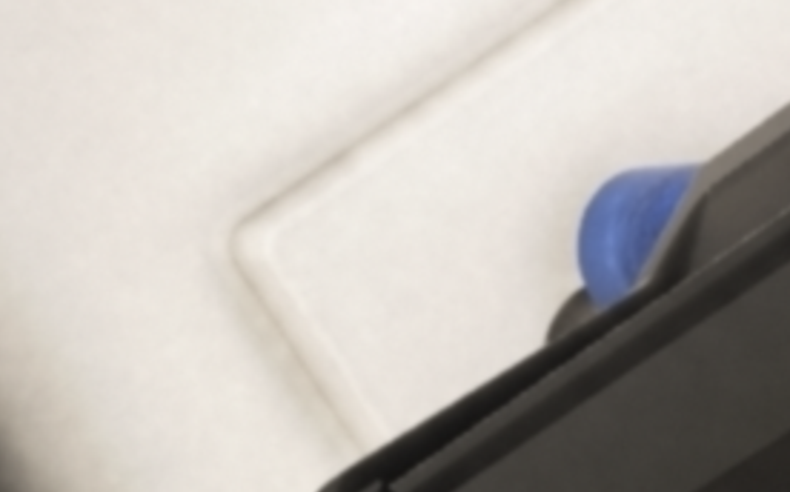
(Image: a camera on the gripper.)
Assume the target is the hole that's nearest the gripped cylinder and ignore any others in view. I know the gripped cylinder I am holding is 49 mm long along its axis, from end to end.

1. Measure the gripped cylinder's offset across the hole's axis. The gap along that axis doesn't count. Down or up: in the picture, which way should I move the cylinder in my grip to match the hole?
down

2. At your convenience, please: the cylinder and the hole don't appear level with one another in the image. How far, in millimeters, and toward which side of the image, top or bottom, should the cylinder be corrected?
Toward the bottom, 11.0 mm

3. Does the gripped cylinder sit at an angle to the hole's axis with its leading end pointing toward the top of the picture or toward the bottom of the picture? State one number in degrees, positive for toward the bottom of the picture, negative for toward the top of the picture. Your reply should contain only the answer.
1.3

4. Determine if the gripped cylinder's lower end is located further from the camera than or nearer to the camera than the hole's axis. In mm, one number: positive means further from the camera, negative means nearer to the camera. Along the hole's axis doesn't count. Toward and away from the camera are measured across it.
-3.0

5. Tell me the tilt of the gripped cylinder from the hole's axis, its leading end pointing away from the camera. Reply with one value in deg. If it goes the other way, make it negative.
0.3

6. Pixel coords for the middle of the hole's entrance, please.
(619,358)

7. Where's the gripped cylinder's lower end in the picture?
(646,249)

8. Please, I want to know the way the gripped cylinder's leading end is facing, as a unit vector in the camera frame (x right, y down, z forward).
[-0.42, 0.01, 0.91]

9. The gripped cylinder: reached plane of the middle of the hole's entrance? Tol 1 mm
No

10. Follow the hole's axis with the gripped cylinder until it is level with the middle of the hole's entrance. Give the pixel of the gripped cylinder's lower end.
(604,247)
